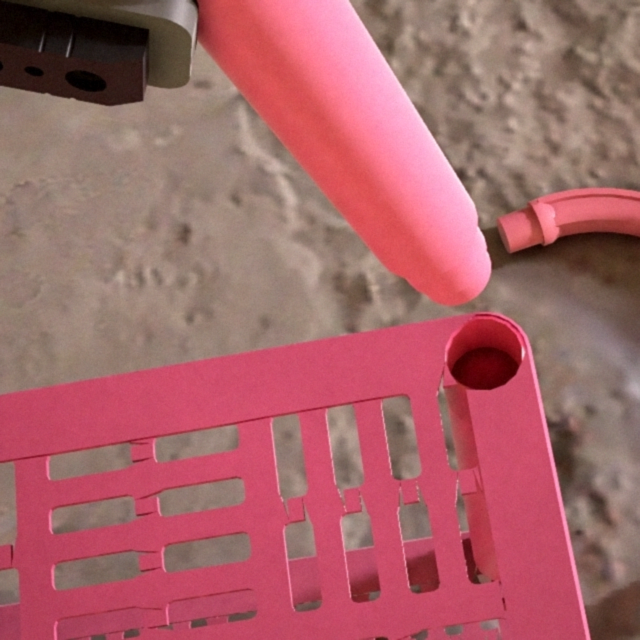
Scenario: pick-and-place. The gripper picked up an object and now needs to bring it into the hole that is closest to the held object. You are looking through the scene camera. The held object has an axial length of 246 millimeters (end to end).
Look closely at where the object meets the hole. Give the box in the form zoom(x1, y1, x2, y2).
zoom(250, 140, 640, 530)
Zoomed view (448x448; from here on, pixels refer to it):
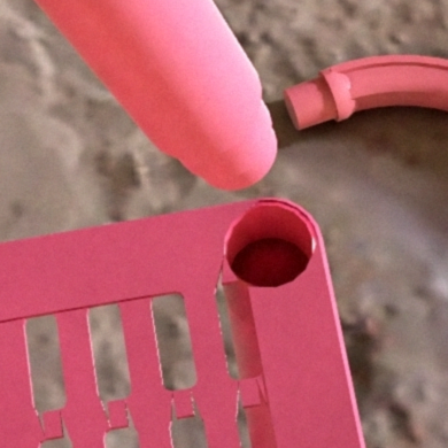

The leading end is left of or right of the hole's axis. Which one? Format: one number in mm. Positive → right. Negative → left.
-5.1

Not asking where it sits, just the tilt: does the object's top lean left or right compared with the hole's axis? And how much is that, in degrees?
13° left

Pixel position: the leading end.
(235, 150)

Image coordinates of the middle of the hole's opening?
(268, 246)

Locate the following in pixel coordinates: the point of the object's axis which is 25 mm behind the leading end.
(199, 101)

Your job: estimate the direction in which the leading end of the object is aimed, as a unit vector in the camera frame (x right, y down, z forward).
[0.36, 0.36, 0.86]

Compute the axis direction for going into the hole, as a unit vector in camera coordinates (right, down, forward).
[0.14, 0.38, 0.91]

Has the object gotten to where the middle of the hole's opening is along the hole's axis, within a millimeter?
No

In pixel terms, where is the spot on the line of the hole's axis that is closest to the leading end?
(259, 149)

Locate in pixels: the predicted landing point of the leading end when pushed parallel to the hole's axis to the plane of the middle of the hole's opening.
(247, 246)

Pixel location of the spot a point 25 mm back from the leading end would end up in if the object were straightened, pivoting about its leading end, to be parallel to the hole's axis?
(228, 97)
